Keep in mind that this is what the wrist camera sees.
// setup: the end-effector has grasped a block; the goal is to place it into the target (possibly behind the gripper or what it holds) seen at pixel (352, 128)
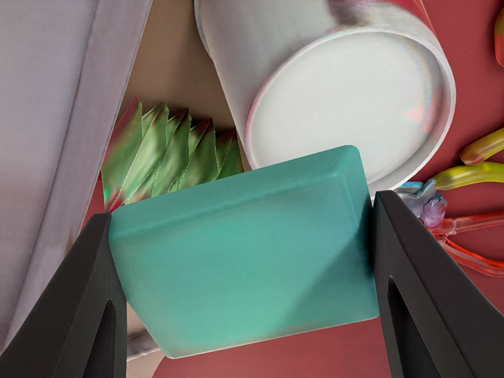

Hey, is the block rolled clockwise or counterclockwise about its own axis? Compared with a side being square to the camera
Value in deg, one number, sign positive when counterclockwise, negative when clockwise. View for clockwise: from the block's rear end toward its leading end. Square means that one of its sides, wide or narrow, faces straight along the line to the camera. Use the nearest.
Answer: 13

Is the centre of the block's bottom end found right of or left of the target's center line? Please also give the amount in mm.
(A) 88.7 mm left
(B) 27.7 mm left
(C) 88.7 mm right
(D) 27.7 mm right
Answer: B

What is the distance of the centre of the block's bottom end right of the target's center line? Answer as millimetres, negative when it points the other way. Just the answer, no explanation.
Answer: -27.7

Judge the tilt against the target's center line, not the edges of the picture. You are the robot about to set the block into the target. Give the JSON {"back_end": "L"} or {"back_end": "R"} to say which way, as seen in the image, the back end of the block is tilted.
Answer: {"back_end": "L"}

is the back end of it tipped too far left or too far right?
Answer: left

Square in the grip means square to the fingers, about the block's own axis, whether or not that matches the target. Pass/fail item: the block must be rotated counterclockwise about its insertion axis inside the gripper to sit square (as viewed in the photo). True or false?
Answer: False

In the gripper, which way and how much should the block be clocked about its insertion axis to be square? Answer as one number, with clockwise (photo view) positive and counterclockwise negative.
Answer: 14°
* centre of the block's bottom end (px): (260,248)
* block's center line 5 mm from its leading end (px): (261,267)
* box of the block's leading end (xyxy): [106, 139, 391, 330]
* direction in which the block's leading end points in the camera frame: [-0.05, -0.66, 0.75]
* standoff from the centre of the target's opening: 34.9 mm
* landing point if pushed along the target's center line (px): (235,143)
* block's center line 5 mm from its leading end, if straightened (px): (264,267)
